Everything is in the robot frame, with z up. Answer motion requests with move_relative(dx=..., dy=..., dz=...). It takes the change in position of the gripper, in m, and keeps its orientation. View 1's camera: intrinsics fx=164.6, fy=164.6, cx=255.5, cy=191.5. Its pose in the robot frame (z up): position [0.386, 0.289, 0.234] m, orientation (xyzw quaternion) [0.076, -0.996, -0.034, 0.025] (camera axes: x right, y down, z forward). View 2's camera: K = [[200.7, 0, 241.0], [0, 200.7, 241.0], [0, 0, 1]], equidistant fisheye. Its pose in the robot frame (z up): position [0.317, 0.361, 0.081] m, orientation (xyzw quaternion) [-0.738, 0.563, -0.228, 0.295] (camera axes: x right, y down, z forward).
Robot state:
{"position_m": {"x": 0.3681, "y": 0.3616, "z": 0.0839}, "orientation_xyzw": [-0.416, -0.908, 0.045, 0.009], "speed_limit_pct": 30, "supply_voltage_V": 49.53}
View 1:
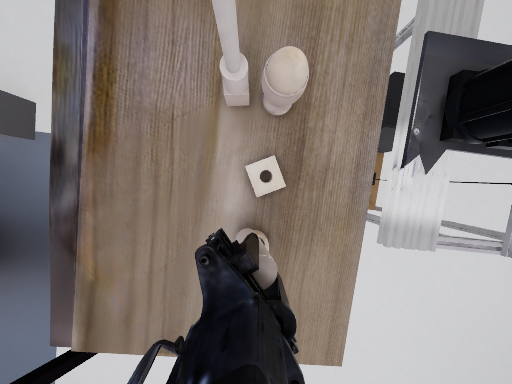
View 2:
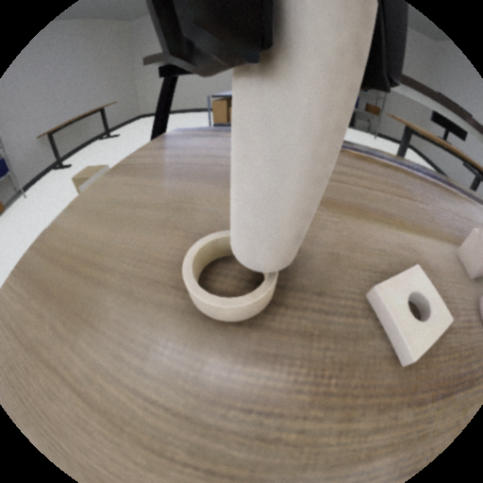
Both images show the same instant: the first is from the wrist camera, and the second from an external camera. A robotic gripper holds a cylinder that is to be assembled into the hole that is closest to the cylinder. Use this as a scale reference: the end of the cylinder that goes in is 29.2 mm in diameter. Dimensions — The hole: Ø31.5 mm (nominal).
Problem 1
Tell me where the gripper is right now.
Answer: {"x": 0.3681, "y": 0.3616, "z": 0.0839}
